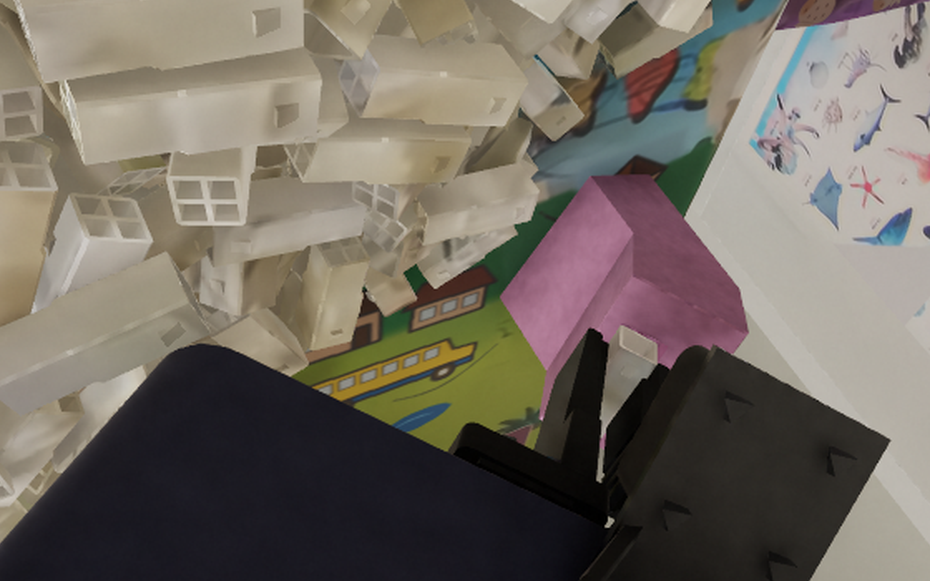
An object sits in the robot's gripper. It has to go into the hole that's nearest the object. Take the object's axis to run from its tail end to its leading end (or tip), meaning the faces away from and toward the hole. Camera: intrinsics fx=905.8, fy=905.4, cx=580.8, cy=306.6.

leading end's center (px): (610, 375)
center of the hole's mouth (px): (616, 377)
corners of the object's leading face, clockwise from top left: (620, 324), (657, 343), (600, 423), (565, 405)
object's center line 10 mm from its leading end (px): (608, 399)
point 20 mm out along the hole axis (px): (614, 423)
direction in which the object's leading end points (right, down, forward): [0.07, -0.47, 0.88]
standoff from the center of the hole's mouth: 20.7 mm
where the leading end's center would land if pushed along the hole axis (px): (612, 330)

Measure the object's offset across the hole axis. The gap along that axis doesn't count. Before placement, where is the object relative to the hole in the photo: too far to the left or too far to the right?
It's too far to the left.

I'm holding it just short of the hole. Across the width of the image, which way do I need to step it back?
To the right.

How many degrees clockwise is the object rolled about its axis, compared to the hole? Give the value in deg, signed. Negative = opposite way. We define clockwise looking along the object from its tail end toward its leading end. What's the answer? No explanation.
+1

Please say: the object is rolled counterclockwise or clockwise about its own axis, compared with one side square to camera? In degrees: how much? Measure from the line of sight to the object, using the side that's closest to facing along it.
clockwise, 27°

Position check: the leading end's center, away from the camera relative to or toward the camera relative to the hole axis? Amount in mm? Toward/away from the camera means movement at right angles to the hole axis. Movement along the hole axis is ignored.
toward, 14.3 mm

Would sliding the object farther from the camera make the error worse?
No

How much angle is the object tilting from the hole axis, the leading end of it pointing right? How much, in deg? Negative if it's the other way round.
+1
